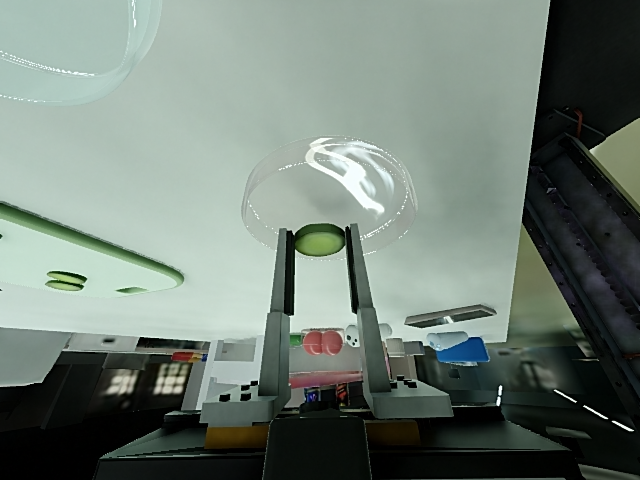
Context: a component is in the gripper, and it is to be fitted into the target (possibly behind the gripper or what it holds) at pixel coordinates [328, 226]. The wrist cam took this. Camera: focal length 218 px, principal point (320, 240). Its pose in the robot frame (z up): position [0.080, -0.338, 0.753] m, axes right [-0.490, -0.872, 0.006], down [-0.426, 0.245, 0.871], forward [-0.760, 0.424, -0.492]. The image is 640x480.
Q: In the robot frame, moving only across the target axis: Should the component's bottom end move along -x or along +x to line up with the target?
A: -x
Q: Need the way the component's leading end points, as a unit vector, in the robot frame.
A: [-0.01, 0.04, -1.00]
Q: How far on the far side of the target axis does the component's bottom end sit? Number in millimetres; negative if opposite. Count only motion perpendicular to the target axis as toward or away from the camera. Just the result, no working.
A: +0.8
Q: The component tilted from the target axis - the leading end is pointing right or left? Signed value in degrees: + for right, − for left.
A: -2
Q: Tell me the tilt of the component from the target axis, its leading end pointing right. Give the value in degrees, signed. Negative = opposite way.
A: -2
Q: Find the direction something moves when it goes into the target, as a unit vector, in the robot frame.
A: [0.00, 0.00, -1.00]
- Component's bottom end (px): (319, 237)
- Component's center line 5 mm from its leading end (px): (320, 244)
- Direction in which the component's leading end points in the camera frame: [-0.03, -0.85, 0.52]
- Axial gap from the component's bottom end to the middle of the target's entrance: 7.6 mm
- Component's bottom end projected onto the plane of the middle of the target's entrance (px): (319, 227)
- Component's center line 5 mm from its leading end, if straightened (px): (319, 244)
